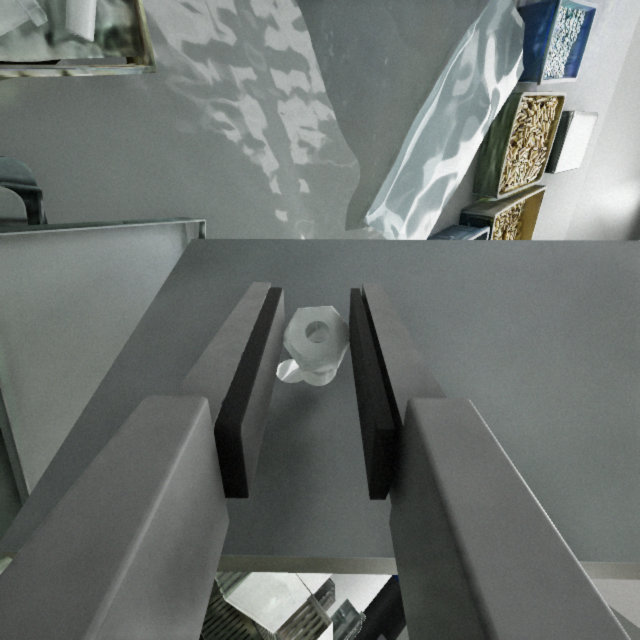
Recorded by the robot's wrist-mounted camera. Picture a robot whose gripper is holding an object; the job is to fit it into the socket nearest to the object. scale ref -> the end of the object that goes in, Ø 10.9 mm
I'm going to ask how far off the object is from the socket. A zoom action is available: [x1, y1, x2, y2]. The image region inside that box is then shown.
[230, 210, 470, 450]
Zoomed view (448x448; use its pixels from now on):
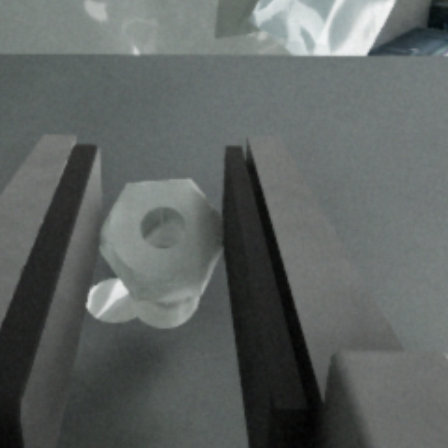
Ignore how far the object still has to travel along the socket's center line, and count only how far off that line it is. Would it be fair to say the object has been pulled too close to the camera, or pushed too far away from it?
pulled
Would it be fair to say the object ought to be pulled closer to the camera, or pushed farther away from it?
pushed
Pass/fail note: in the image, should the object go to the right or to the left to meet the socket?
To the left
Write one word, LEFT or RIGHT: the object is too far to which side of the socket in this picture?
RIGHT
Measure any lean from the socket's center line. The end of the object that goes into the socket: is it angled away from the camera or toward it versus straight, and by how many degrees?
Away from the camera, 21°
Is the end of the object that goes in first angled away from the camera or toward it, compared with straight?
away
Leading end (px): (164, 296)
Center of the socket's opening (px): (117, 298)
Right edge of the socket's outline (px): (149, 296)
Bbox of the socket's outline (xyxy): [85, 274, 148, 323]
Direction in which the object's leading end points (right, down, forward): [0.00, 0.47, 0.88]
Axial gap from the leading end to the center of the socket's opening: 10.0 mm
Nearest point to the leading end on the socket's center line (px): (113, 258)
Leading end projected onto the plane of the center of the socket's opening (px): (165, 335)
